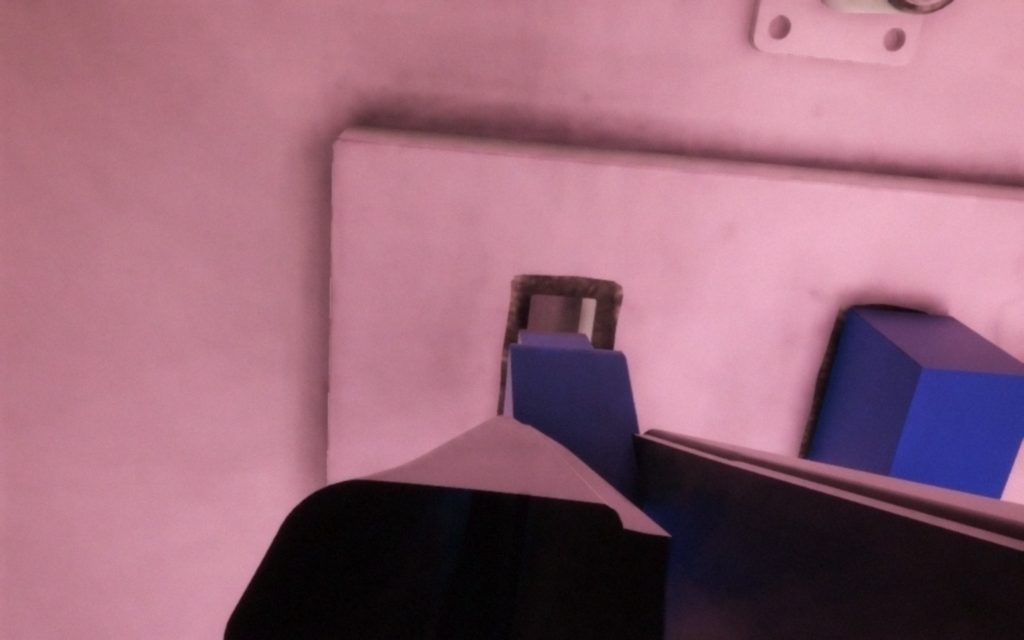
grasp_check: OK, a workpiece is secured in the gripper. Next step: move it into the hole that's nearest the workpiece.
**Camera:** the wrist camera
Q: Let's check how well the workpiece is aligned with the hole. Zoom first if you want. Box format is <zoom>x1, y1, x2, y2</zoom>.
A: <zoom>240, 250, 600, 610</zoom>
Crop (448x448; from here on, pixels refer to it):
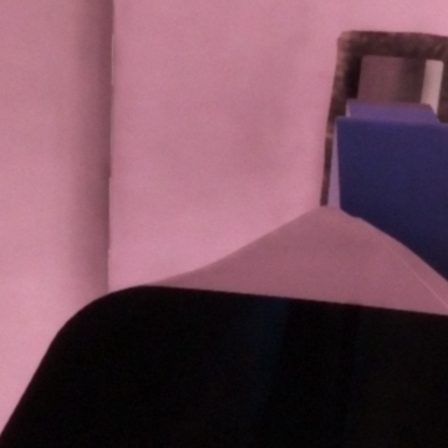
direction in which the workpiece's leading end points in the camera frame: [-0.05, -0.24, 0.97]
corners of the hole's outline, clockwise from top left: (361, 53), (446, 60), (418, 255), (339, 250)
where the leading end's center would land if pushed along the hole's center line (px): (368, 151)
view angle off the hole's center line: 26°
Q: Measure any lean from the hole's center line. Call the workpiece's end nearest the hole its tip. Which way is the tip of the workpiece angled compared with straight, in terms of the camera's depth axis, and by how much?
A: Away from the camera, 7°
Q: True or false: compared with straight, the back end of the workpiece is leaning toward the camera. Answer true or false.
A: true
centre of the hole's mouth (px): (391, 158)
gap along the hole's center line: 12 mm
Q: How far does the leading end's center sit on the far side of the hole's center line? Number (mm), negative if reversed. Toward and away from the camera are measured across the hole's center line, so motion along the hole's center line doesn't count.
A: -1
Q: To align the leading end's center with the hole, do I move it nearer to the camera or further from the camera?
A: further
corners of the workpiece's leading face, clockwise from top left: (347, 98), (431, 104), (406, 325), (327, 320)
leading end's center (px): (377, 215)
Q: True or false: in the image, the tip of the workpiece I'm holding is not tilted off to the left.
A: False
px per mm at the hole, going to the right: 11.2
